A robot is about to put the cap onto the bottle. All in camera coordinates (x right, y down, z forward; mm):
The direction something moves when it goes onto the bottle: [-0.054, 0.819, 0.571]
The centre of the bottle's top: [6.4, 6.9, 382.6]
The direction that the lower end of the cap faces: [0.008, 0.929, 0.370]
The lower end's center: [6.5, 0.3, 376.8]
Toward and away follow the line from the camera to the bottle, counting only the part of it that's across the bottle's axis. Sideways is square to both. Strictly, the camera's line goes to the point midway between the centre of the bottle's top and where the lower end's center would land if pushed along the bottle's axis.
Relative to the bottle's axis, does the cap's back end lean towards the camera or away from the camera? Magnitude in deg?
13° away
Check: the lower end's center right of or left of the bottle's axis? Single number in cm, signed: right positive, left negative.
-0.03
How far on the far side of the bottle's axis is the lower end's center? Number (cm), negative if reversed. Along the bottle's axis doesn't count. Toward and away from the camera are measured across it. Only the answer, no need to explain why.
-0.10
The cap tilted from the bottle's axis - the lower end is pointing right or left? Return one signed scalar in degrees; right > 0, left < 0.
4
